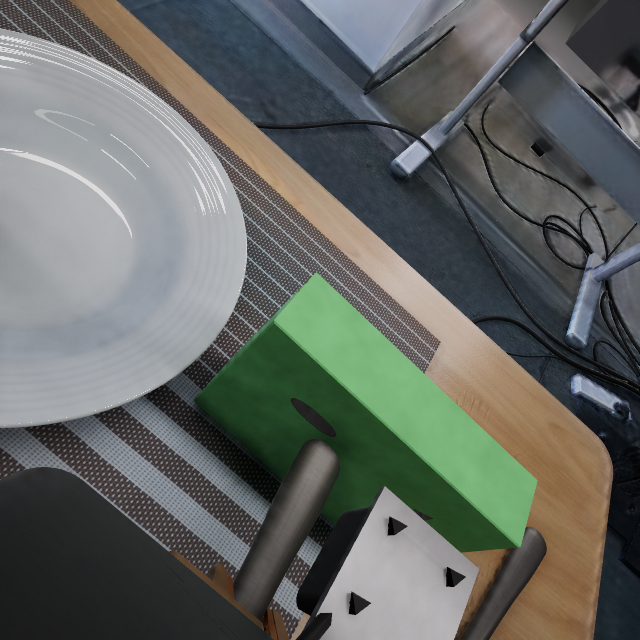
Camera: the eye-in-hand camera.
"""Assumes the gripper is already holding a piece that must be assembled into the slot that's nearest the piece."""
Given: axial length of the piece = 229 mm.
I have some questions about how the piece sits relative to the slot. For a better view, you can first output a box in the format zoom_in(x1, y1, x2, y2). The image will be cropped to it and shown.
zoom_in(140, 370, 400, 630)
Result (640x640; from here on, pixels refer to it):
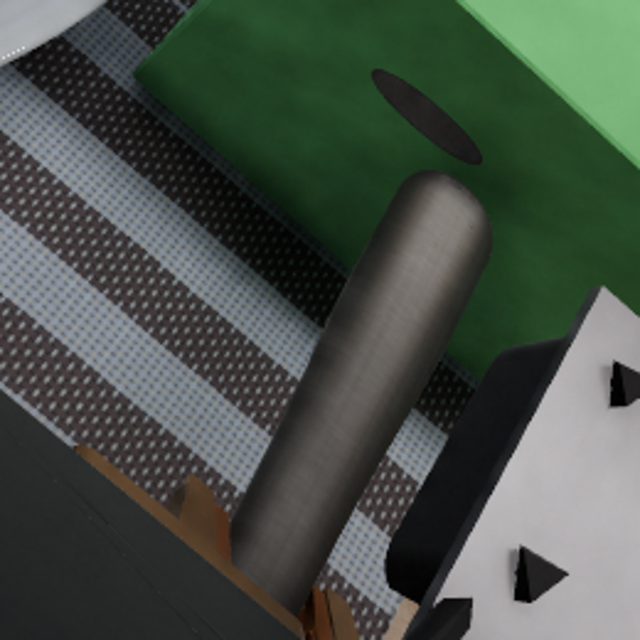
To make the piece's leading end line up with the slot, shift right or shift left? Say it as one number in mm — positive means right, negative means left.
-11.7
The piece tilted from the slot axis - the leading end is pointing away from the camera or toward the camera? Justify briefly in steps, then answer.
If it were straight, the piece would be seen about 61° from end-on
It's seen about 51° from end-on
Its tail end leans 61 - 51 = 10° toward the camera, so its leading end points away from the camera
Final answer: away
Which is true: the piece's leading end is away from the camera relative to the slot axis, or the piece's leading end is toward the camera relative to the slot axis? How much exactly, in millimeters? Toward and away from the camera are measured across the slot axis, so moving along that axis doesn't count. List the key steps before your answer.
Leading end at (463, 187), slot at (426, 117)
Gap along the axis ≈ 3.7 mm
Pushed straight in, it lands at (473, 171)
Its miss has a component of 18.8 px away from the camera
Scale that way ≈ 2.93 px/mm
Offset = 18.8 / 2.93 = 6.4 mm
Final answer: 6.4 mm away
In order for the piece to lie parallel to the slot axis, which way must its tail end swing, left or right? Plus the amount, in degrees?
2° left
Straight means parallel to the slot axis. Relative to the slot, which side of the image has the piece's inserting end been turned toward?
Left
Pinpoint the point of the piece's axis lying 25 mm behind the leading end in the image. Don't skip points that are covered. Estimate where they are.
(403, 300)
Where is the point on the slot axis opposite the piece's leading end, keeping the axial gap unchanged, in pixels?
(416, 133)
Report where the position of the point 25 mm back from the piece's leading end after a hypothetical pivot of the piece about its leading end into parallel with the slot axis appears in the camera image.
(389, 307)
